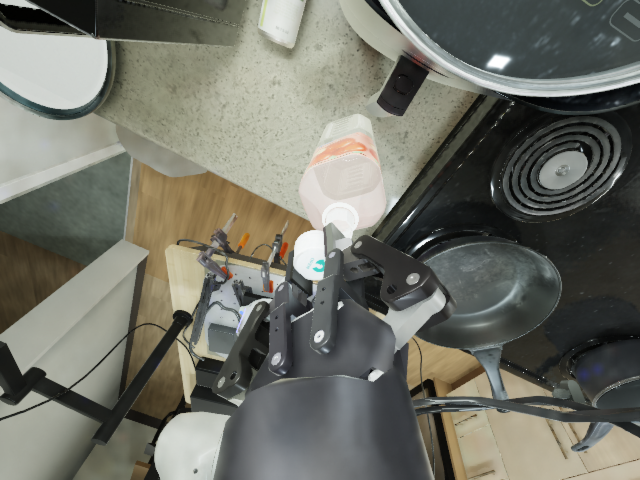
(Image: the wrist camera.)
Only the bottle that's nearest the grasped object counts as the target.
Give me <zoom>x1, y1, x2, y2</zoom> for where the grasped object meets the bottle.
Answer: <zoom>280, 190, 400, 310</zoom>
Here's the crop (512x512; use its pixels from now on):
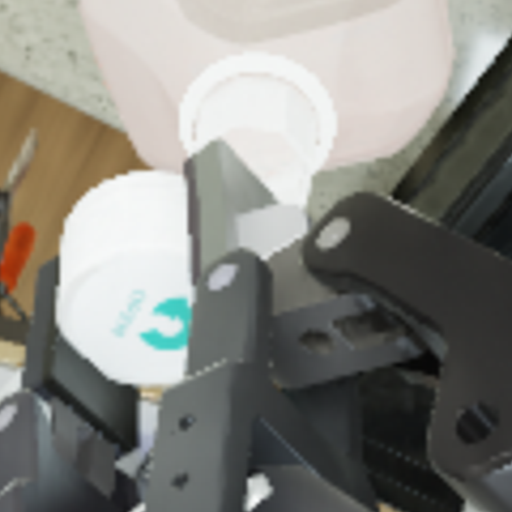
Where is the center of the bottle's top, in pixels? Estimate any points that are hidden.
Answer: x=250, y=175
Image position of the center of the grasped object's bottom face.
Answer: x=150, y=244
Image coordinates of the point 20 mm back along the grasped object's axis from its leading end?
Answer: x=150, y=312
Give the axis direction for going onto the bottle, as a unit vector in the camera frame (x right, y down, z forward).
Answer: [0.12, -0.55, 0.83]
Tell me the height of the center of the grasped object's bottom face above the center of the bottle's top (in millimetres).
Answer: 25 mm
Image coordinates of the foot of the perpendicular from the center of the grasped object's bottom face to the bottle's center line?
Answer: x=240, y=248
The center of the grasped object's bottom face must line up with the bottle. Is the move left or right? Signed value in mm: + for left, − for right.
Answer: -16
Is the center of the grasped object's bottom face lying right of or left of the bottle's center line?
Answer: Left
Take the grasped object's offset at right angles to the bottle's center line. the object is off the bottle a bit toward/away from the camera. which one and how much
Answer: away, 3 mm
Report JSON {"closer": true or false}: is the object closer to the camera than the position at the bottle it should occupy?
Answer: {"closer": false}
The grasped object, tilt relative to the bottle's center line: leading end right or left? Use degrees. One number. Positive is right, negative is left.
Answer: -8
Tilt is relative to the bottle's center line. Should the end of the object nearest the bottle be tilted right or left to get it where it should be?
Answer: right
